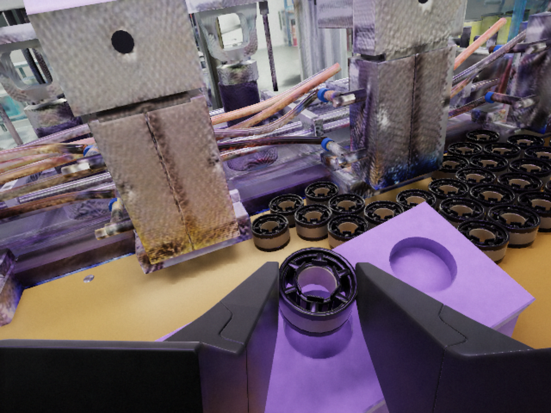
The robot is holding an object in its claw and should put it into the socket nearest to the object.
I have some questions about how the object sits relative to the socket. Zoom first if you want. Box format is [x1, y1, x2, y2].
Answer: [230, 240, 400, 410]
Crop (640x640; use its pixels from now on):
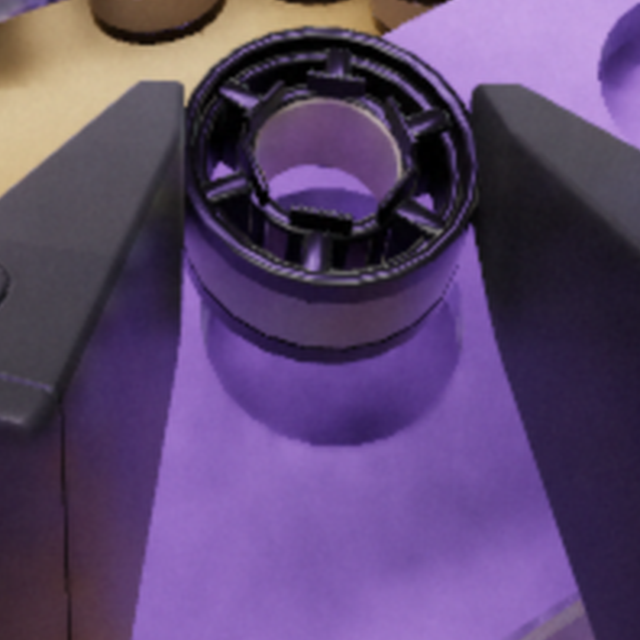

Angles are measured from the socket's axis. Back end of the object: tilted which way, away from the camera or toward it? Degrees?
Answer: Away from the camera, 5.1°
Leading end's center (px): [317, 228]
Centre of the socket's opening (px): [330, 309]
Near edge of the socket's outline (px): [335, 447]
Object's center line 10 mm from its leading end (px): [325, 169]
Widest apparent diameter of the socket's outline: 269 px
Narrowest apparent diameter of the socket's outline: 256 px
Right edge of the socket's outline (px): [464, 309]
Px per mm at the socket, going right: 9.8
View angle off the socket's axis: 21.1 deg
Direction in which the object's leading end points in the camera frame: [0.01, 0.71, 0.71]
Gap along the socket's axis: 18.2 mm
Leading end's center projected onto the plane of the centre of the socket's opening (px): [320, 303]
